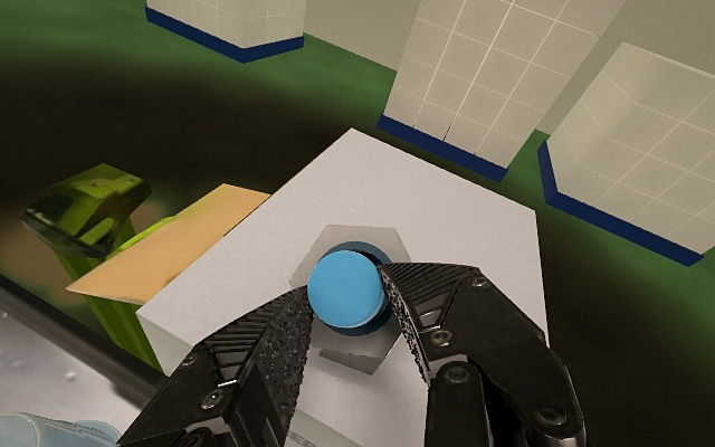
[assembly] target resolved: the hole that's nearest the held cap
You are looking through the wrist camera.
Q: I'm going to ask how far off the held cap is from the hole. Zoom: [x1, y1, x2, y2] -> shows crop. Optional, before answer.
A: [320, 230, 480, 390]
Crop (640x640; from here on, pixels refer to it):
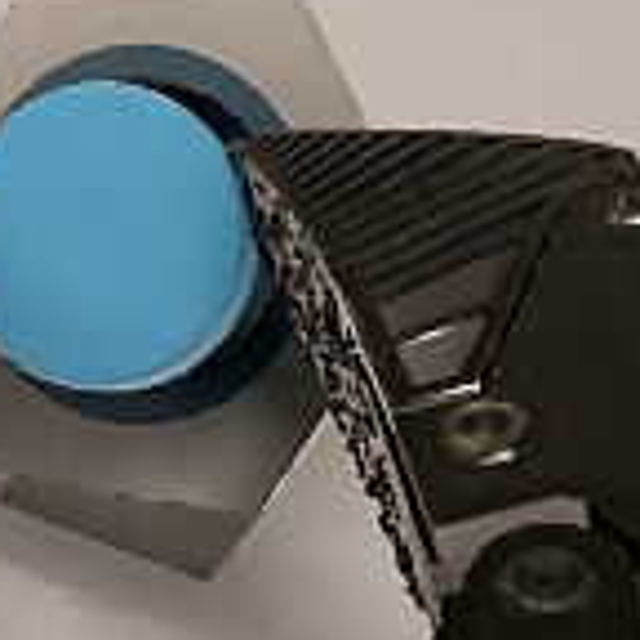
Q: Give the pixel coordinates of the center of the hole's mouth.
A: (132, 228)
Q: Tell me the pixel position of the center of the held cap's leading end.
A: (117, 241)
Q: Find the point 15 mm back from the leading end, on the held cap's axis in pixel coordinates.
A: (96, 229)
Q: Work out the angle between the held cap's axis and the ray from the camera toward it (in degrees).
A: 10°
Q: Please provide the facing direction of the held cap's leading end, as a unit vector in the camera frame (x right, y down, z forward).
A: [0.12, 0.29, 0.95]
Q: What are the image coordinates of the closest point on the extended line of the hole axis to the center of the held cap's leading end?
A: (109, 226)
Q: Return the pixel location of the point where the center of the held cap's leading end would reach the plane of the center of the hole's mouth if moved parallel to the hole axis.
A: (140, 241)
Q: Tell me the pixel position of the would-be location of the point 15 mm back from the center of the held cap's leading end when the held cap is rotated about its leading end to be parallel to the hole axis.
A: (76, 240)
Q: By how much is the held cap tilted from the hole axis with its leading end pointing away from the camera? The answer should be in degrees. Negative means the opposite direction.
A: 8
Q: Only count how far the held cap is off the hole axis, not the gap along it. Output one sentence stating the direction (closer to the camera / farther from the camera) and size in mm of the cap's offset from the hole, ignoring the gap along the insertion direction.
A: The cap is 1.0 mm closer to the camera.
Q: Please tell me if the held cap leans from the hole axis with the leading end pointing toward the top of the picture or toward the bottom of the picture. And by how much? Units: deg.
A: Down, 5°
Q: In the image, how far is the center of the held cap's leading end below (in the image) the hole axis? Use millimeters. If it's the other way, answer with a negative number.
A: 1.6
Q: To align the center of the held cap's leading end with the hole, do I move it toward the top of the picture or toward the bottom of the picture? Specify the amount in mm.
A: Up, 1.6 mm
